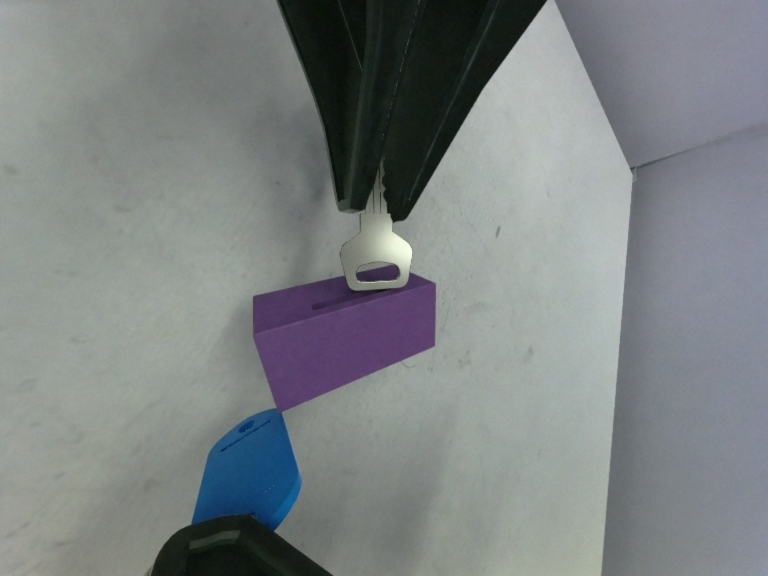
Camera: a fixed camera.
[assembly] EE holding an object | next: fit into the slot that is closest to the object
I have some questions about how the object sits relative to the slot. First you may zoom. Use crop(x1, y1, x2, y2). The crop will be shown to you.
crop(240, 170, 450, 380)
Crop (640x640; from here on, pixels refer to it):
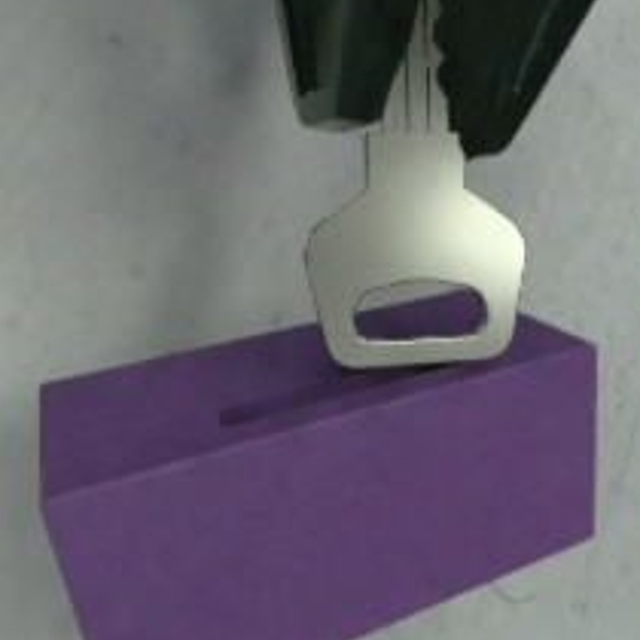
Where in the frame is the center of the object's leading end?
(422, 363)
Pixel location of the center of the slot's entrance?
(344, 386)
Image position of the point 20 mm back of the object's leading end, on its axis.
(415, 184)
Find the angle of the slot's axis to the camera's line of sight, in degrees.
66.7
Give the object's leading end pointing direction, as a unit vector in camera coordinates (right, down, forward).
[0.03, 0.99, 0.15]
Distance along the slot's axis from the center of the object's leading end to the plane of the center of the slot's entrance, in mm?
1.3 mm
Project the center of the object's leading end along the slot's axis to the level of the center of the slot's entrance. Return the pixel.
(422, 373)
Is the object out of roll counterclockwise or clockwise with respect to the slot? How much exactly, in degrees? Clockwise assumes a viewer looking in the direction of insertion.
12.3 degrees clockwise
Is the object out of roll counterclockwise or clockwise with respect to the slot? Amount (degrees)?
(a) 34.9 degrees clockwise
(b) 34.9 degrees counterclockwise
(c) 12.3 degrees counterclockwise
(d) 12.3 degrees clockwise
d
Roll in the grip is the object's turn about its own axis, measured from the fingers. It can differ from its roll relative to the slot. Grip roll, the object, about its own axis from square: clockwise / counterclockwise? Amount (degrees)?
15.3 degrees clockwise
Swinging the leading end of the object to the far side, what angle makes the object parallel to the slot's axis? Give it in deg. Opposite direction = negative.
12.9
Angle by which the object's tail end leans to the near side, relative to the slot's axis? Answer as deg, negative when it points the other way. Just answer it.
-12.9
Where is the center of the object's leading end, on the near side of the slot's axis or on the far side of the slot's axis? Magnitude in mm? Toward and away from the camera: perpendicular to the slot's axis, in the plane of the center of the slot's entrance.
1.0 mm to the far side
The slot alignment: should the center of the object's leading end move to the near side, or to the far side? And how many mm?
1.0 mm to the near side
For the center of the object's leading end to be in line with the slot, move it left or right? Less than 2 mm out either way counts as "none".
left
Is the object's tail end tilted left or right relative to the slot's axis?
right
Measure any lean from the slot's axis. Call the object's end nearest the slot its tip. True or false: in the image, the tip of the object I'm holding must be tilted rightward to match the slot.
True
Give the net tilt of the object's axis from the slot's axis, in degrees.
13.5
